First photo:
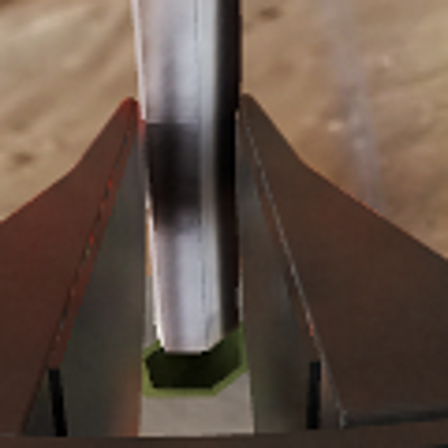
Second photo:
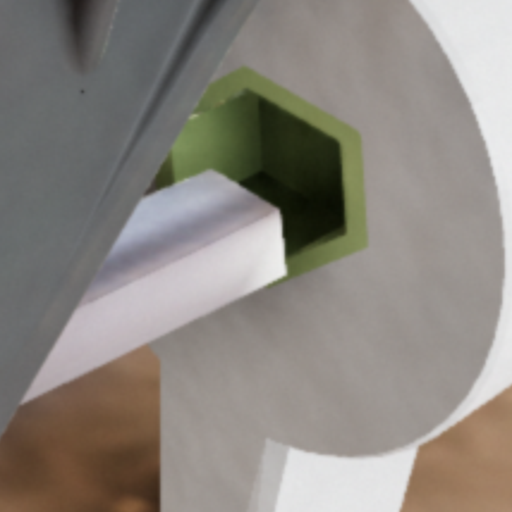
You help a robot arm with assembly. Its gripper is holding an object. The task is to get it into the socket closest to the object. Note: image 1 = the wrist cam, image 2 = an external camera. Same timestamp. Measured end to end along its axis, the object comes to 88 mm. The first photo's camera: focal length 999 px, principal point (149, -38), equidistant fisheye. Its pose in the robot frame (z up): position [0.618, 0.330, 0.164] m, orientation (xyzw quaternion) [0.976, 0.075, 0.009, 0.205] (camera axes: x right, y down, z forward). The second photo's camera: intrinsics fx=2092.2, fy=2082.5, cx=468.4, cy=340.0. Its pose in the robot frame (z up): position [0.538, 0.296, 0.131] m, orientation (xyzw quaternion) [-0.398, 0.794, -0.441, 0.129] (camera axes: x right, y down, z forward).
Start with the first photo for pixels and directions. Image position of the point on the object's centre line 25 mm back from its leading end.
(192, 225)
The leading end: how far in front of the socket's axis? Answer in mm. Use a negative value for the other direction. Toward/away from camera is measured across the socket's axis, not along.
-3.4
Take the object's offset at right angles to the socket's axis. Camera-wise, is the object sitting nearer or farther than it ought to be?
farther
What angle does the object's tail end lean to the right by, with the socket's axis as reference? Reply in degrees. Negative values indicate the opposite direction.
0
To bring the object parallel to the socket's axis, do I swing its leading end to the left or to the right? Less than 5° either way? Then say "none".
none
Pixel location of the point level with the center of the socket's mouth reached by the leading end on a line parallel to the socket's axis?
(198, 344)
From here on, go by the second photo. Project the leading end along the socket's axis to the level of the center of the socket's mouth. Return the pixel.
(251, 216)
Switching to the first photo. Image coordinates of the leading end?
(197, 332)
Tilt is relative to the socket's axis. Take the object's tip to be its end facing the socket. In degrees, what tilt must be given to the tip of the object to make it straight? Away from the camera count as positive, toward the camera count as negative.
-4°
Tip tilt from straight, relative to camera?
4° away from the camera.
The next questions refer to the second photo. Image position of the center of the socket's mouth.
(256, 179)
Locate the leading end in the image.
(226, 229)
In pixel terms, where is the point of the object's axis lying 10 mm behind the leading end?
(133, 271)
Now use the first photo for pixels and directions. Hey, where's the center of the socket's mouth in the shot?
(197, 358)
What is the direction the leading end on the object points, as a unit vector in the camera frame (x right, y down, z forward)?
[0.06, 0.88, 0.46]
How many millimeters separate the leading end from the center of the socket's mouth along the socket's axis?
2.8 mm
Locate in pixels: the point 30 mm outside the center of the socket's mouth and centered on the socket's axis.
(193, 220)
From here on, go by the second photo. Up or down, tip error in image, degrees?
Down 2°
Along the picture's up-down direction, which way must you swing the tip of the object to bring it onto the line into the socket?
Upward
